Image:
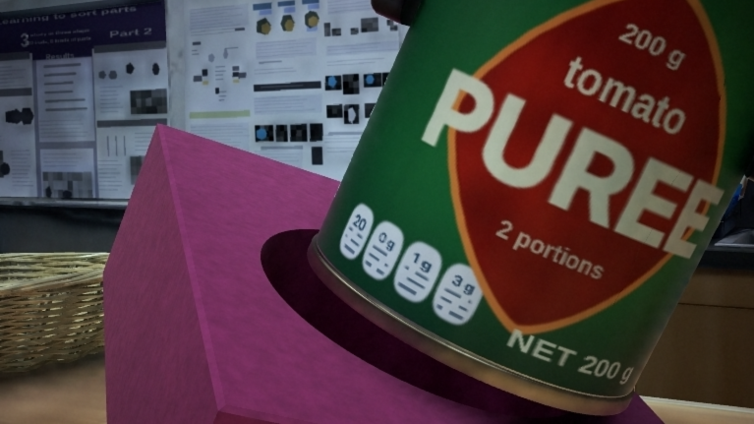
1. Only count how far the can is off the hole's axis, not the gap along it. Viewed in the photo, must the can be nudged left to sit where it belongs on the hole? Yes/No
Yes
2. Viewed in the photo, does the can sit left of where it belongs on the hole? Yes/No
No
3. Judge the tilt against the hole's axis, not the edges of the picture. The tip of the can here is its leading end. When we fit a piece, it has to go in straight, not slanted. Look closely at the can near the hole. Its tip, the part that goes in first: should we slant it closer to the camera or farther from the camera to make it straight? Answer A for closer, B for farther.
B
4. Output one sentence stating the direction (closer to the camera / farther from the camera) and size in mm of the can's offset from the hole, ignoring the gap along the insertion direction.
The can is 6 mm closer to the camera.
